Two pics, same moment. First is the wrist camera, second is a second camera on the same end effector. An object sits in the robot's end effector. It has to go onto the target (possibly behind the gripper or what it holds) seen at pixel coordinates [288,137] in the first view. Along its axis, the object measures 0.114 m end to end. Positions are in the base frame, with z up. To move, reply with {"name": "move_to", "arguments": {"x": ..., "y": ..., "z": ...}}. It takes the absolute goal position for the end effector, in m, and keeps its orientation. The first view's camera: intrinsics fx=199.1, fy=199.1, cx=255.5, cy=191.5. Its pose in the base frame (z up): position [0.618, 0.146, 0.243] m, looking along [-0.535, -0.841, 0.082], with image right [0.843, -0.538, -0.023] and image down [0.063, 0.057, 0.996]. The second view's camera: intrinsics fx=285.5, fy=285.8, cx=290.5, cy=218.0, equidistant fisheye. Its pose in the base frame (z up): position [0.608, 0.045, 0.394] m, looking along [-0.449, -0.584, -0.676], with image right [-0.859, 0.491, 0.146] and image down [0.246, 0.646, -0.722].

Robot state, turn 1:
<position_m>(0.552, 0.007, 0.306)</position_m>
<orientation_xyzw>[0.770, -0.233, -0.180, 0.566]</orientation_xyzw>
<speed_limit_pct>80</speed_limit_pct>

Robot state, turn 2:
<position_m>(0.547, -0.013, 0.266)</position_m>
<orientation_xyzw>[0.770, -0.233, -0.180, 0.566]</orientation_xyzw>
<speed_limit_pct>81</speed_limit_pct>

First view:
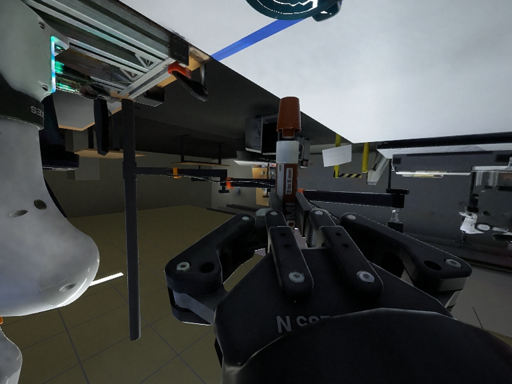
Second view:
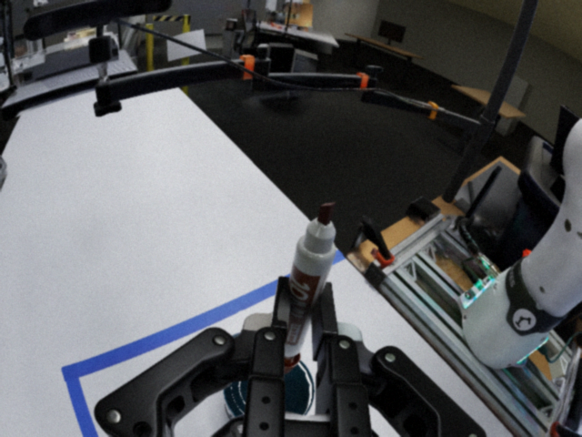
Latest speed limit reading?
81%
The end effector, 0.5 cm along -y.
{"name": "move_to", "arguments": {"x": 0.547, "y": -0.018, "z": 0.266}}
